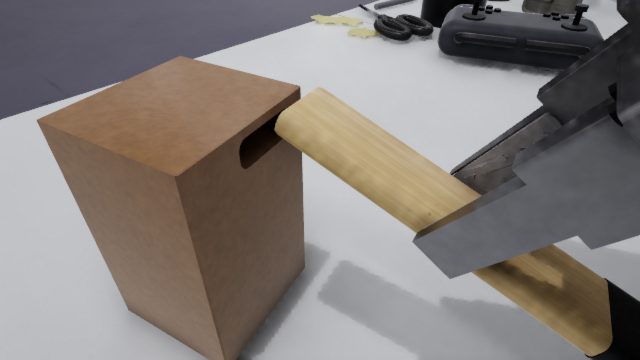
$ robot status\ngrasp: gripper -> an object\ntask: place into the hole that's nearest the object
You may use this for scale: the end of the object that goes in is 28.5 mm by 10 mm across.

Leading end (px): (296, 107)
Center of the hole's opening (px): (266, 137)
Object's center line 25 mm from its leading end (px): (354, 147)
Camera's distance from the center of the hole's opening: 14.7 cm
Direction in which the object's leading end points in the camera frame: [-0.80, -0.58, 0.14]
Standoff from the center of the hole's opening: 7.4 mm
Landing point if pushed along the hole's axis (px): (279, 102)
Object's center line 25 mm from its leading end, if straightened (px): (361, 124)
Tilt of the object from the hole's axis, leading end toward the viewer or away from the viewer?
Toward
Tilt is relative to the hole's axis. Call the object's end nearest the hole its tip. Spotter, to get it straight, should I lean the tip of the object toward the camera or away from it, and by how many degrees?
Away from the camera, 12°
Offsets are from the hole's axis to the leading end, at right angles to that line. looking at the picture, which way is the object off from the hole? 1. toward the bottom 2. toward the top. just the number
2
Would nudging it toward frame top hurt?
Yes
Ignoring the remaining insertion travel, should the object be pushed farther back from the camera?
No.
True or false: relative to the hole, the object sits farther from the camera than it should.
True
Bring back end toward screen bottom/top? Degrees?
Toward screen top, 18°
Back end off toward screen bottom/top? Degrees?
Toward screen bottom, 18°
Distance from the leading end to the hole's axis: 13.5 mm
